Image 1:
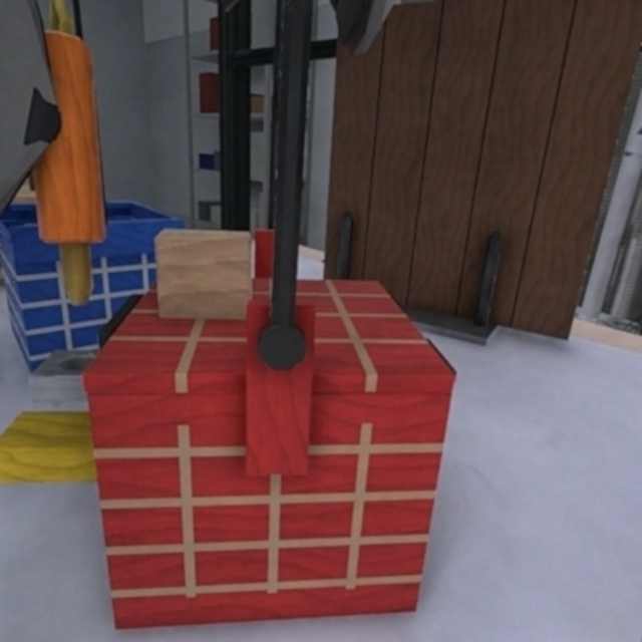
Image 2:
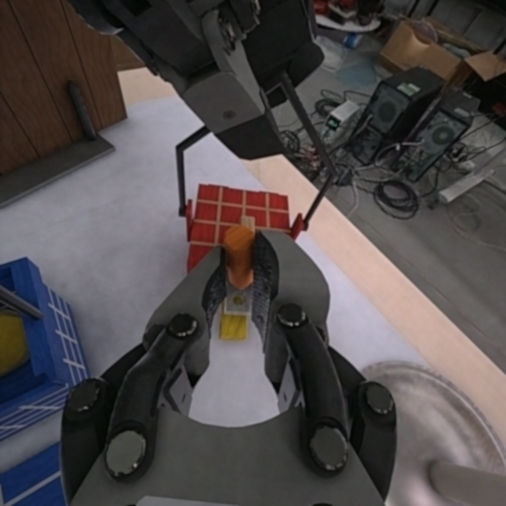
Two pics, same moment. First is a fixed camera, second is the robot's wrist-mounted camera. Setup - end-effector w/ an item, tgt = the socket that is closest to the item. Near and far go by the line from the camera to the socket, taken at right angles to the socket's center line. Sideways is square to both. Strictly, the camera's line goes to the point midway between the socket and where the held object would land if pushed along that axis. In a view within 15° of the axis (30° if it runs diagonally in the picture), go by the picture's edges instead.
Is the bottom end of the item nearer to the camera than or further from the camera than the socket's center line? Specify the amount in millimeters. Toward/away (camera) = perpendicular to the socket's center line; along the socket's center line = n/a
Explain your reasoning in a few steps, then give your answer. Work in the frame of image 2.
Image 2: leading end at (241,287), socket at (238,298)
Image 1: leading end at (80,304), socket at (79,362)
Let g be the gap along the axis, d the offset away from image 2's camera, and s the offset to the right in image 2
s ≈ -0.8 mm
In image 2 it looks 7.1 mm out along the axis: 0.37 g + 0.93 d + 0.01 s = 7.1
In image 1 it looks 14.0 mm out along the axis: 0.92 g - 0.25 d - 0.31 s = 14.0
Solving: g = 15.4 mm, d = 1.5 mm
Final answer: further, 1.5 mm
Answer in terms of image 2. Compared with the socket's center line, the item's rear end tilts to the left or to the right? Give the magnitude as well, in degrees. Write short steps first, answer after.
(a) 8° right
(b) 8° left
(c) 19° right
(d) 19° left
Leading end at (241,287)
50 mm back along its center line: (239,246)
If it were straight, that would be at (257,244)
The difference has a component of 15.4 px to the left
At about 2.2 px/mm, that's 15.4 / 2.2 = 7.0 mm
Its rear end leans asin(7.0 / 50) = 8° that way, so its leading end points to the right
Final answer: b
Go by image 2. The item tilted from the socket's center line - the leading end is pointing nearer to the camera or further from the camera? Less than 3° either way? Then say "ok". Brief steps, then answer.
Leading end at (241,287)
50 mm back along its center line: (239,246)
If it were straight, that would be at (257,244)
The difference has a component of 7.4 px nearer to the camera
At about 1.84 px/mm, that's 7.4 / 1.84 = 4.0 mm
Its rear end leans asin(4.0 / 50) = 5° that way, so its leading end points further from the camera
Final answer: further
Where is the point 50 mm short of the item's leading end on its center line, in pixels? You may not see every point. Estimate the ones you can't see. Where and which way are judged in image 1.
(60,84)
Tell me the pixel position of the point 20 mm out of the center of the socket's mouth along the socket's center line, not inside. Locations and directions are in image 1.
(70,286)
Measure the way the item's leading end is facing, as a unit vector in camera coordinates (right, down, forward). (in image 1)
[0.00, 0.98, 0.19]
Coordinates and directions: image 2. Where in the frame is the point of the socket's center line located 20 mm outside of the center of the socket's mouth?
(242,286)
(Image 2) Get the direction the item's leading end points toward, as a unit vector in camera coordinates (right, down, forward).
[-0.02, 0.48, 0.88]
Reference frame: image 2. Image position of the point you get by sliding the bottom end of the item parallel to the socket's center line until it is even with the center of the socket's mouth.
(238,296)
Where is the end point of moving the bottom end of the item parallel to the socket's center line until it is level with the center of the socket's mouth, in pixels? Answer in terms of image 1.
(86,361)
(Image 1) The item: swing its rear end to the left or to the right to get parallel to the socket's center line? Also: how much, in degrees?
left, 1°
